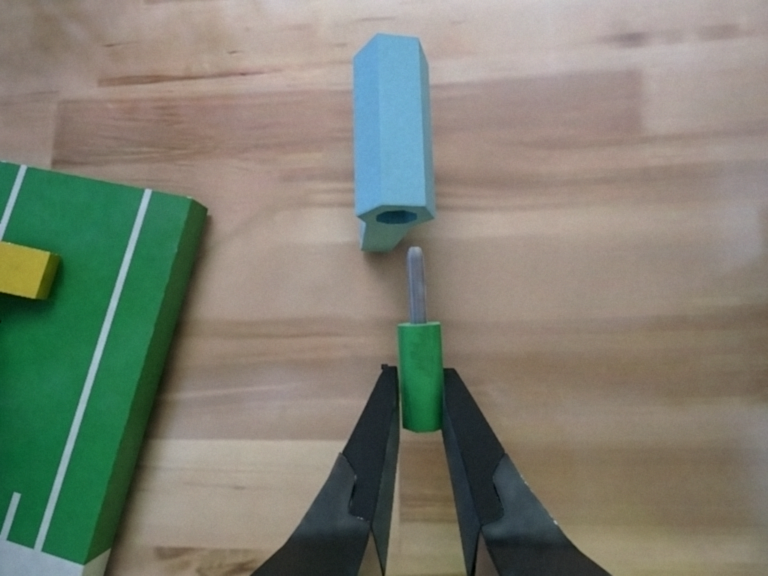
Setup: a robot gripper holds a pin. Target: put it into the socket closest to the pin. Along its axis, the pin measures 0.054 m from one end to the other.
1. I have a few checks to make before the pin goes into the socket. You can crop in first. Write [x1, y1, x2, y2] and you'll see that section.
[270, 100, 600, 430]
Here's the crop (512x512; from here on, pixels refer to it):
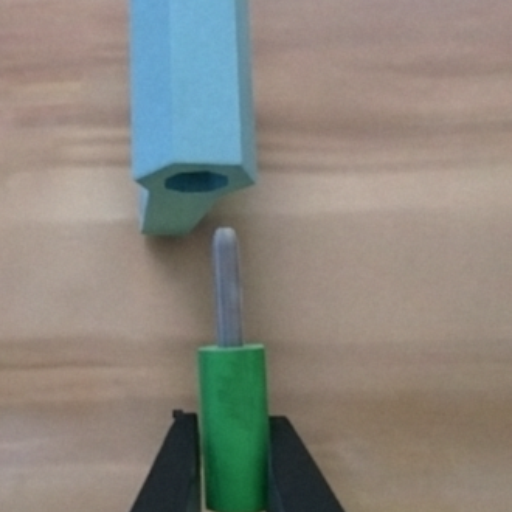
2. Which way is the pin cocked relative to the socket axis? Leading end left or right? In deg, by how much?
left, 1°
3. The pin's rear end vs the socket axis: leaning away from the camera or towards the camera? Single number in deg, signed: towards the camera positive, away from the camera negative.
-7
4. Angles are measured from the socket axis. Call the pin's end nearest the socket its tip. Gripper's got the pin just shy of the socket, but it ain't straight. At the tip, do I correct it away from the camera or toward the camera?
Away
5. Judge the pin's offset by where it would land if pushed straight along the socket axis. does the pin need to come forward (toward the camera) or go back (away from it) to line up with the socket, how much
back, 7.8 mm
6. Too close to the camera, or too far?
Too close.
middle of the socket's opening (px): (195, 182)
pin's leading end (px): (224, 228)
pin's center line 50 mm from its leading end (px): (237, 484)
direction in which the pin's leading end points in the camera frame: [-0.05, -1.00, 0.02]
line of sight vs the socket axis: 72°
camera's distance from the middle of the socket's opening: 13.1 cm
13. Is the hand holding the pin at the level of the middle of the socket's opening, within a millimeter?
no
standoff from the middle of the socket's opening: 12.4 mm
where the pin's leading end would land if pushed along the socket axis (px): (222, 168)
